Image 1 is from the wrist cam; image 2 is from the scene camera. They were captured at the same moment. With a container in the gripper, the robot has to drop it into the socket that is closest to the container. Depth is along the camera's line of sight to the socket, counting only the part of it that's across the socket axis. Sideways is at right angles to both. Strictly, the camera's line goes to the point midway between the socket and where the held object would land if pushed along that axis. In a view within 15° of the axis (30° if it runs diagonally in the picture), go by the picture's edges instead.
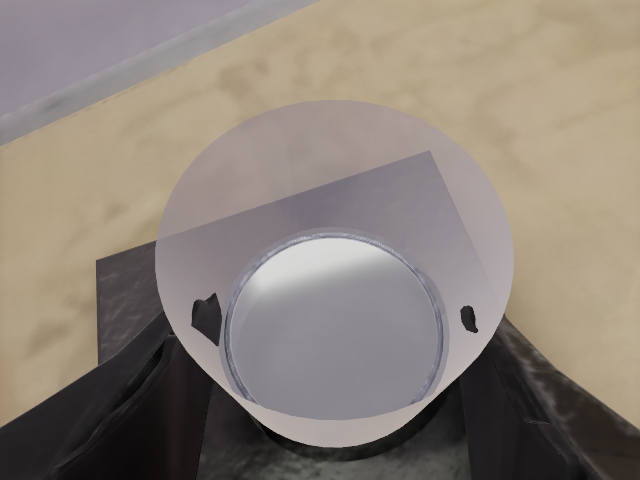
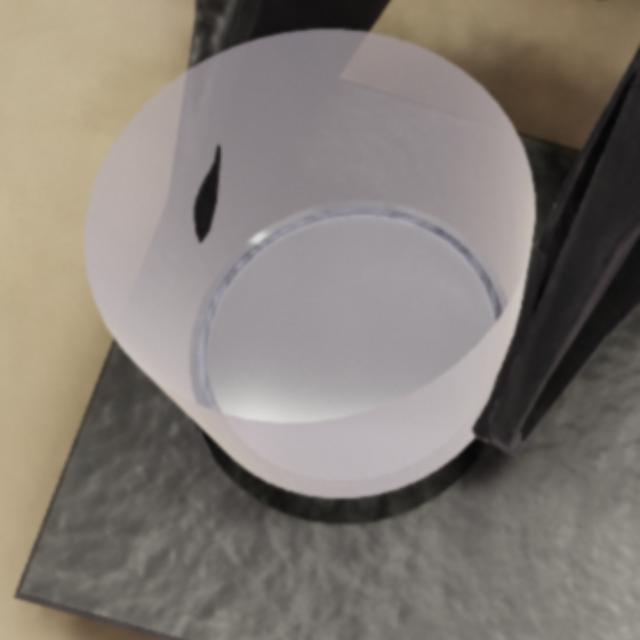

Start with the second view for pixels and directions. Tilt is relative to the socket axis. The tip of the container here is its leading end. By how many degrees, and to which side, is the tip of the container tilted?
7° to the right
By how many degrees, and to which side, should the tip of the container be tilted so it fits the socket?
7° to the left
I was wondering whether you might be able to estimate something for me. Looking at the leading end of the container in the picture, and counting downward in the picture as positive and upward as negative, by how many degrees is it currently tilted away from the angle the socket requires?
+12°
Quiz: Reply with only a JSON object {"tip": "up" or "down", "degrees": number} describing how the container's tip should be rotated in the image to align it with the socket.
{"tip": "up", "degrees": 12}
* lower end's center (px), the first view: [333, 330]
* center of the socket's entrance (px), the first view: [343, 345]
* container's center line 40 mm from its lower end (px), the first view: [333, 254]
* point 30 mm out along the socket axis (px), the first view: [315, 285]
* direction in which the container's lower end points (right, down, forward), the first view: [0.02, 0.46, 0.89]
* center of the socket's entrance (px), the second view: [349, 358]
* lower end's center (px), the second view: [353, 344]
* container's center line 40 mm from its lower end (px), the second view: [317, 229]
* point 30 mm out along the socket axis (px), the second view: [347, 319]
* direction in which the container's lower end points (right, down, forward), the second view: [0.00, 0.49, 0.87]
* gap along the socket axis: 10.1 mm
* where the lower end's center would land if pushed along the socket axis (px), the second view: [353, 356]
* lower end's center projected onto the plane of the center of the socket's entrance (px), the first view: [342, 348]
